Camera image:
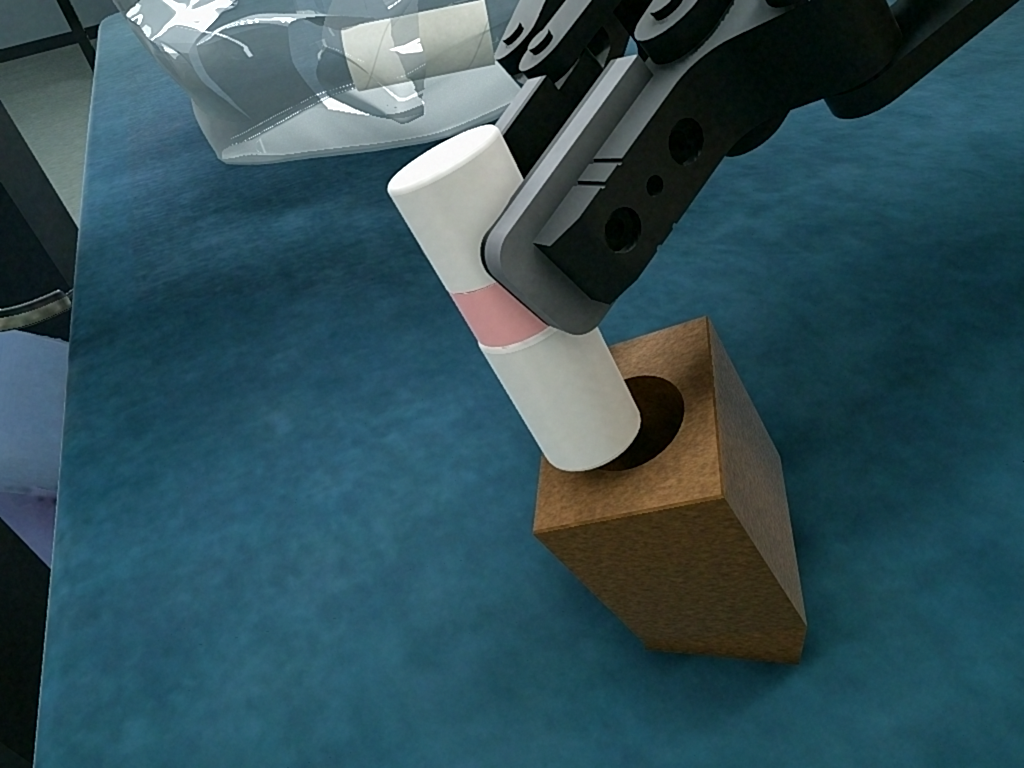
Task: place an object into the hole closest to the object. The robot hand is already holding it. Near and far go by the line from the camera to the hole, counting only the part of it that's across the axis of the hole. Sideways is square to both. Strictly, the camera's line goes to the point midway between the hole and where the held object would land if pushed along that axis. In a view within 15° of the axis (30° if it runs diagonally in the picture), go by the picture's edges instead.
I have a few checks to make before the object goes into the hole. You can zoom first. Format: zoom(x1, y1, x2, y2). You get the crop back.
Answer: zoom(250, 50, 770, 570)
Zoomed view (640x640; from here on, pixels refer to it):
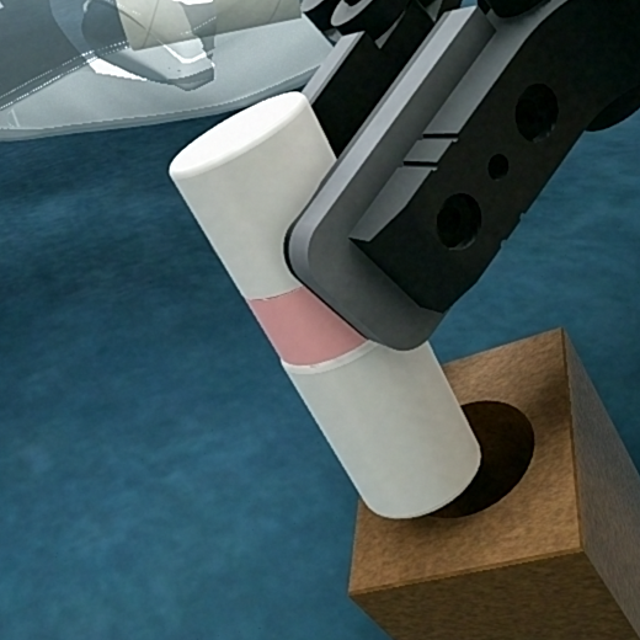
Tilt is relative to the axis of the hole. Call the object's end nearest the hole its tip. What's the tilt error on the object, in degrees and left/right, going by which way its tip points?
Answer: 7° left
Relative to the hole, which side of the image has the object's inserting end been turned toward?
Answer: Left
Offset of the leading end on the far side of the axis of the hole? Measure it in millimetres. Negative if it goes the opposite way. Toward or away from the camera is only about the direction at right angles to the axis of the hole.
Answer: -3
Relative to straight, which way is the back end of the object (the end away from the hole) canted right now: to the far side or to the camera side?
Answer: Far side
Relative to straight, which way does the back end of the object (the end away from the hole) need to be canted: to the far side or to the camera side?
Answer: Camera side
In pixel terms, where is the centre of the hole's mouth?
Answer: (465, 457)
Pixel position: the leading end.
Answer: (422, 475)
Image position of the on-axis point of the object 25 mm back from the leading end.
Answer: (354, 351)
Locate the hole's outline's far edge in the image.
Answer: (435, 418)
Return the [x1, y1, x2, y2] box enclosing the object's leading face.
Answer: [365, 433, 482, 522]
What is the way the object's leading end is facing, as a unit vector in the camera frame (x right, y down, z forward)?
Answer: [0.45, 0.76, 0.48]
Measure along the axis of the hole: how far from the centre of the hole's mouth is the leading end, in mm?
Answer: 5 mm
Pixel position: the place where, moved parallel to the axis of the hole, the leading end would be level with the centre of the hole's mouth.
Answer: (435, 492)
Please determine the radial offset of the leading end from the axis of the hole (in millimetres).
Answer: 8
